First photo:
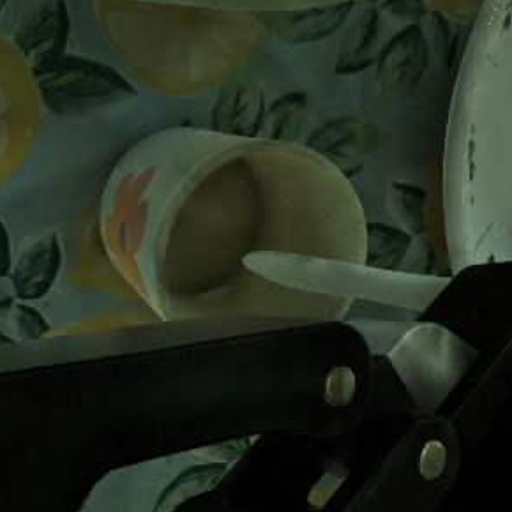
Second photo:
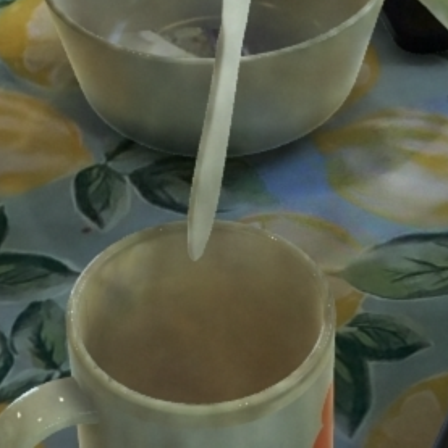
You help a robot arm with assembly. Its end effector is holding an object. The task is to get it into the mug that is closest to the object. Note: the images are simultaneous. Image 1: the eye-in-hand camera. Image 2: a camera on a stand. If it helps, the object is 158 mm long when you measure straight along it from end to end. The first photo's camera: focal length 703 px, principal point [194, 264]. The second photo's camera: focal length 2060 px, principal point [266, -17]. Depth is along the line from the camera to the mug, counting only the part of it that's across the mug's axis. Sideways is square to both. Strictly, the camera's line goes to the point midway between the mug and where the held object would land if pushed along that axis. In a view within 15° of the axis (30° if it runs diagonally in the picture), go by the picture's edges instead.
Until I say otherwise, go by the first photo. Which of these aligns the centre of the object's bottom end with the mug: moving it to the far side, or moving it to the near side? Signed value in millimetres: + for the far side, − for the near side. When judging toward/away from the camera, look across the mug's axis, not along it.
12.0
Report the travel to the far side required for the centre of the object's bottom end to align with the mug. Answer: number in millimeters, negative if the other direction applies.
12.0
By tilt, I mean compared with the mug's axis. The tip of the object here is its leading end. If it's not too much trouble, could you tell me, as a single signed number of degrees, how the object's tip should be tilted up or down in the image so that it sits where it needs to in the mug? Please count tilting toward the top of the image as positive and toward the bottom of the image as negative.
+9°
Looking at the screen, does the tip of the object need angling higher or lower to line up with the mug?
Higher
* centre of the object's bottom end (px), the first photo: [244, 262]
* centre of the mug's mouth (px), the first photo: [267, 258]
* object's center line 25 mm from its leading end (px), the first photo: [280, 267]
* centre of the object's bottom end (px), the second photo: [194, 259]
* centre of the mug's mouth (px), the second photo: [200, 311]
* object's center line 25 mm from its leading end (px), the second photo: [204, 200]
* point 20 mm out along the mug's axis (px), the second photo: [198, 264]
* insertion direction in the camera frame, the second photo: [0.01, 0.81, 0.59]
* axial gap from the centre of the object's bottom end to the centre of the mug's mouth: 9.7 mm
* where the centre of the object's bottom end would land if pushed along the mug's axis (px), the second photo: [195, 282]
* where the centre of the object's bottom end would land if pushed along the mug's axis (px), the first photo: [234, 256]
